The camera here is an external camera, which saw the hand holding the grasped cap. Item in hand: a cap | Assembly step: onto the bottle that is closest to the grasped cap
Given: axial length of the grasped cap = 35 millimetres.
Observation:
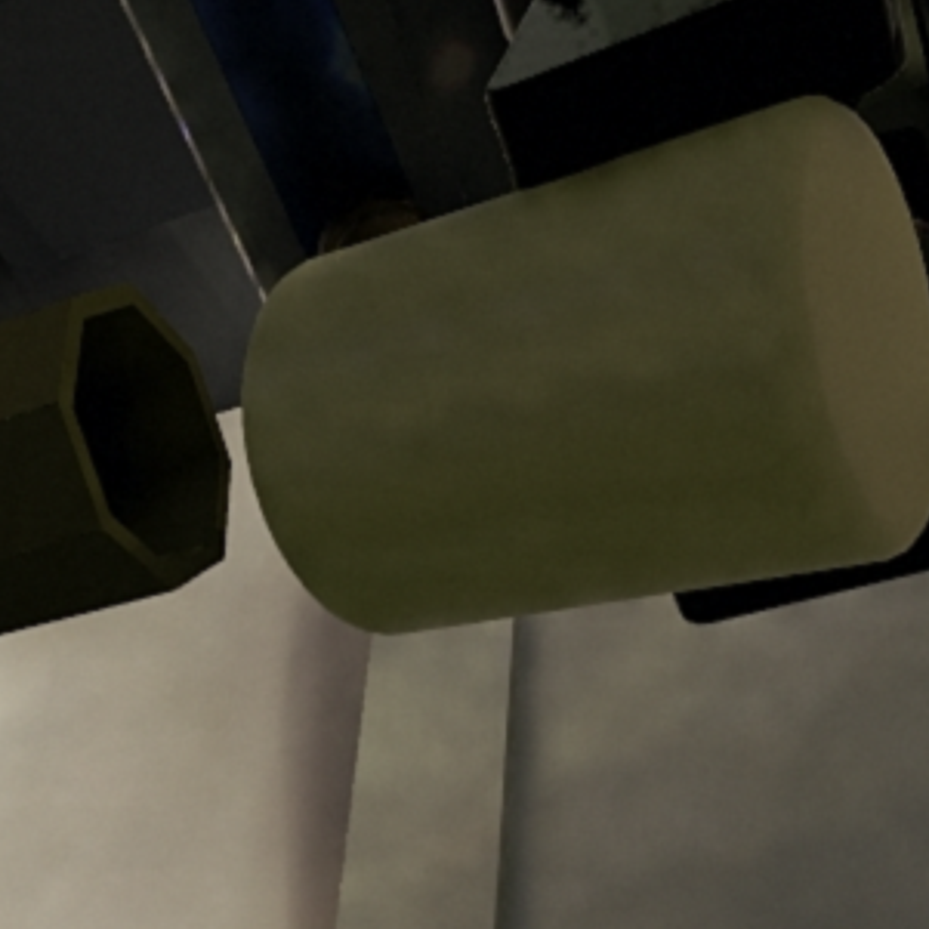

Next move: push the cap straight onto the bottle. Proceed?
Not yet. Tilt the cap's tail end 3 degrees toward the top of the picture and 11 degrees further from the camera, pivoting on its leading end. Shift the cap 4.7 mm toward the top of the picture and 3.8 mm nearer to the camera. Then slide it straight on.
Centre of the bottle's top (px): (153, 434)
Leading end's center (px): (353, 450)
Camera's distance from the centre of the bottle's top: 11.2 cm
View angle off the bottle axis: 61 degrees
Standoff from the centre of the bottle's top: 11.7 mm
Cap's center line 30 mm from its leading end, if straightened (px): (819, 318)
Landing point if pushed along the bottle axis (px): (199, 494)
